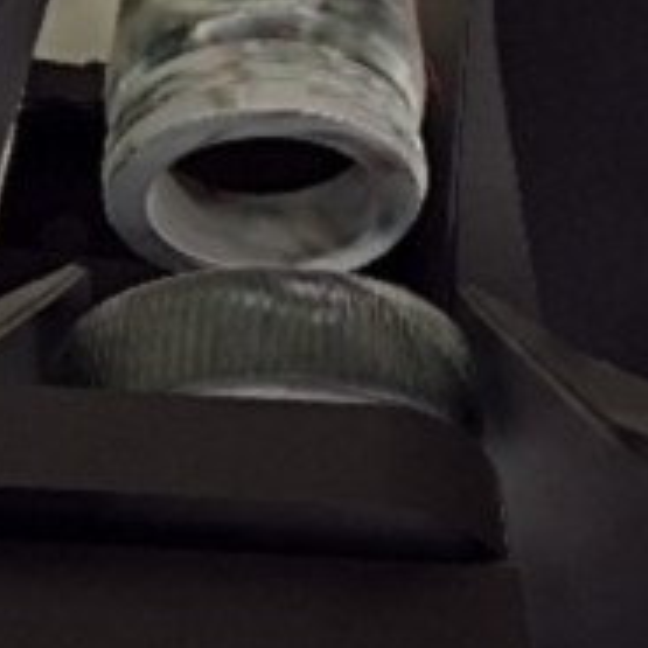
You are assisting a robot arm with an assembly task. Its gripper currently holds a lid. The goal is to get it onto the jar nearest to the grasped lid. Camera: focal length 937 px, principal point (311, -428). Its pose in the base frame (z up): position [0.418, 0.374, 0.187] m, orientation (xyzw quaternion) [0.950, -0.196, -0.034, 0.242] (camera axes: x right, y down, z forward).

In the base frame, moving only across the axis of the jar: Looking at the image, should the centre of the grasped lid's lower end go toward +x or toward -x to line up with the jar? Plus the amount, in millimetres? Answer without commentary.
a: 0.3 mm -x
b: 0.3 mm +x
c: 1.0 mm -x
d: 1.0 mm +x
d
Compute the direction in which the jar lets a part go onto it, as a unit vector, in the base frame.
[0.00, 0.00, -1.00]
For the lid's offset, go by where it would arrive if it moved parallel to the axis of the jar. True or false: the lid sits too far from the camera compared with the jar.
True
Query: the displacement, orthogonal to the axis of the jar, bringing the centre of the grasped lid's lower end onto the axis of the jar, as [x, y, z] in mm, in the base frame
[1.0, 2.9, 0.0]
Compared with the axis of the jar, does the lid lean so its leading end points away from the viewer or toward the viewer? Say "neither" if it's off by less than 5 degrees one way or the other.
neither
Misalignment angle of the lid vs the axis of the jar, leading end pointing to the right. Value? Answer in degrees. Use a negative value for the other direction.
+1
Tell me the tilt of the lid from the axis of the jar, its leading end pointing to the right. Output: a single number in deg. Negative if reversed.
+1
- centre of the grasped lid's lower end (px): (264, 369)
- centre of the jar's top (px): (264, 206)
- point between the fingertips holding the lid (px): (263, 304)
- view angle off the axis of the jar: 62 degrees
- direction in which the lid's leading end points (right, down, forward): [-0.02, -0.49, 0.87]
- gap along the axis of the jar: 17.6 mm
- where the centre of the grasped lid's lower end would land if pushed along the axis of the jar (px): (266, 218)
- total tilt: 1 degree
